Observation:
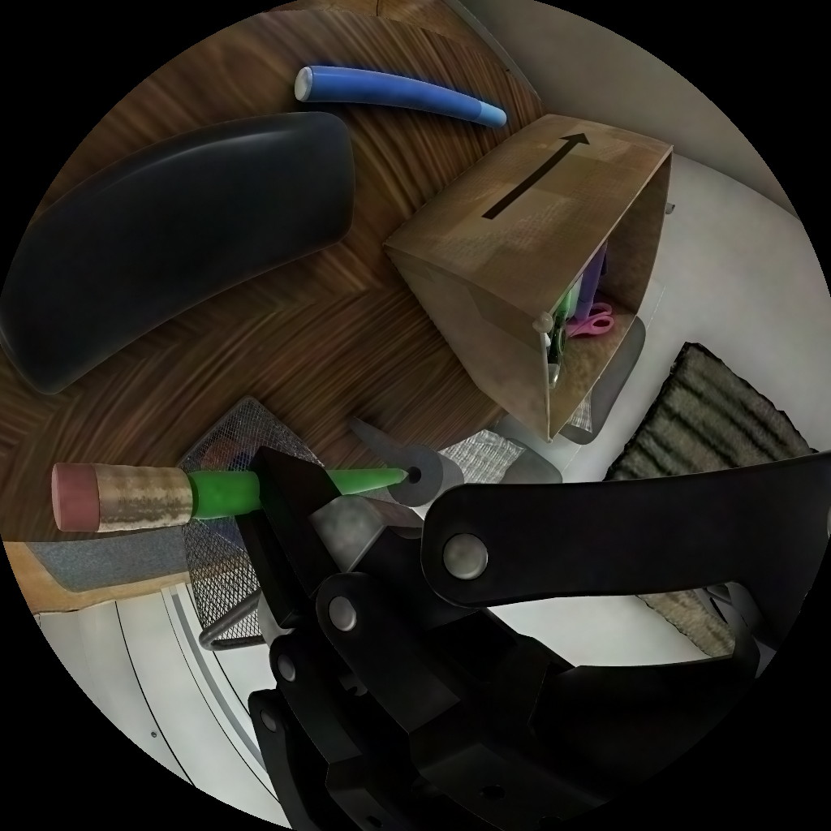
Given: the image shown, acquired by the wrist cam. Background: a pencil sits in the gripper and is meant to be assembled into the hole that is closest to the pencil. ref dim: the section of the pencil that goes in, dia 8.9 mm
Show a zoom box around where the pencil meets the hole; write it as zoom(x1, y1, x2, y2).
zoom(360, 430, 460, 530)
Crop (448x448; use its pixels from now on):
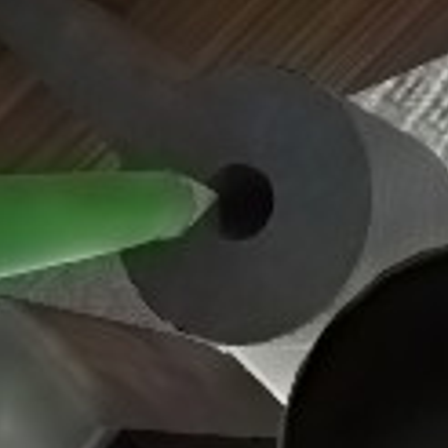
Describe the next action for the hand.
Tilt the pencil's tail end 6° up in the image and 12° away from the camera, pivoting on its leading end. Move the pencil 2.8 mm towards the camera. Then slide it straight in.
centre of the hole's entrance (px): (237, 202)
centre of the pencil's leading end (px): (213, 196)
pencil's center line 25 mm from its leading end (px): (162, 203)
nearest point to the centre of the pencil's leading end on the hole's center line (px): (230, 199)
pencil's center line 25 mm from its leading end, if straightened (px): (131, 171)
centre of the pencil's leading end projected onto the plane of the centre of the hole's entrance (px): (220, 198)
